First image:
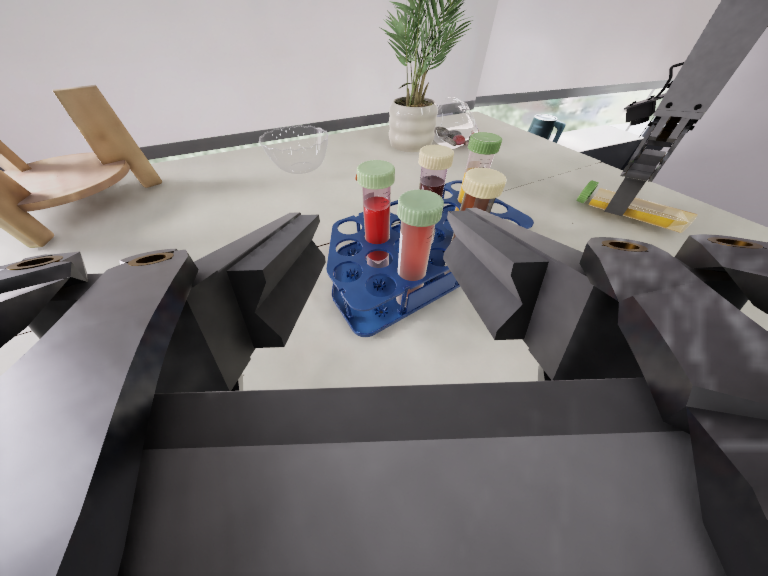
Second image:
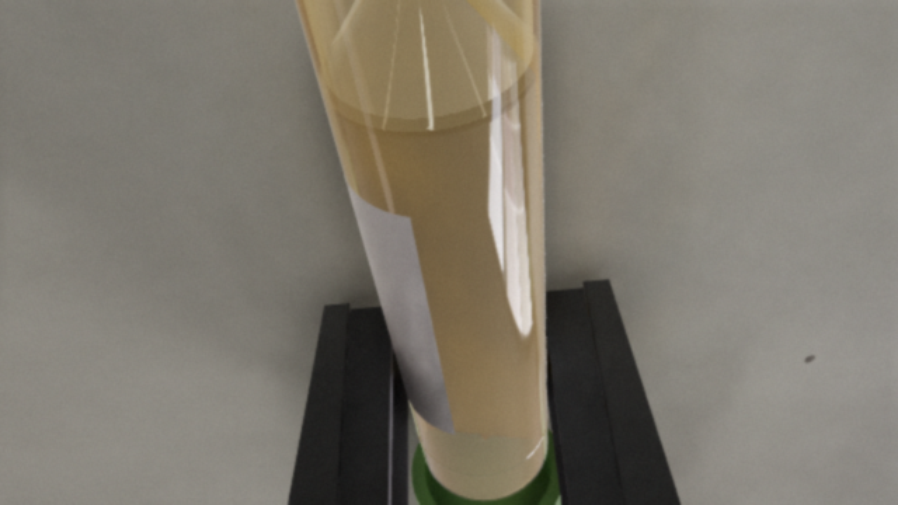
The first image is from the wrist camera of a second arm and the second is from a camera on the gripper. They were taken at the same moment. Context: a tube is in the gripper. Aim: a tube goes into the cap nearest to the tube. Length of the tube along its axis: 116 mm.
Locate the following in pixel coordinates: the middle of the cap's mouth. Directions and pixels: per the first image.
[591, 193]
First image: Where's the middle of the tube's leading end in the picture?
[594, 196]
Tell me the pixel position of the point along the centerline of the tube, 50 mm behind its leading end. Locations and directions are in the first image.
[631, 207]
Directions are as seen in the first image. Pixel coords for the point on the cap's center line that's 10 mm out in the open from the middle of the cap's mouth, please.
[598, 195]
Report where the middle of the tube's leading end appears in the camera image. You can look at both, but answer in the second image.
[485, 441]
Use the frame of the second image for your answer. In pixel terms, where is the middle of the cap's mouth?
[487, 466]
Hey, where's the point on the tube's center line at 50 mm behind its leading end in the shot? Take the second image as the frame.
[464, 305]
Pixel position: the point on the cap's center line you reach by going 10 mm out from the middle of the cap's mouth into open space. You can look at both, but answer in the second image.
[484, 442]
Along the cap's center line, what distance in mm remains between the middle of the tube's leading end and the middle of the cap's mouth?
5.9 mm
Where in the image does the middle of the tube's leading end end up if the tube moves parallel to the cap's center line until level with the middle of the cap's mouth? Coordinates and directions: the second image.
[486, 455]
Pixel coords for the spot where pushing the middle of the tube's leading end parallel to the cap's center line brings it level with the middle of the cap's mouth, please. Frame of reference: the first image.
[590, 195]
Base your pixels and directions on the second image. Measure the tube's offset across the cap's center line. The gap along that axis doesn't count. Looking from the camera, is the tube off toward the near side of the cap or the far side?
Far side
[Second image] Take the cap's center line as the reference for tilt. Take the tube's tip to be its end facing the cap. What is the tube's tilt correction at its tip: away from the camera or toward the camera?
The tip needs 4° toward the camera.
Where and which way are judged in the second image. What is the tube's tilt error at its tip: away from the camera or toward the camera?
The tip is off by 4° away from the camera.
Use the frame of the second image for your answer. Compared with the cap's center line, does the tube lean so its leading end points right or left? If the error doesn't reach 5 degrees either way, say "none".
none
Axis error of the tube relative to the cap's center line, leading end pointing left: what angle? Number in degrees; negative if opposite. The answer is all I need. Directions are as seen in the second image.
-1
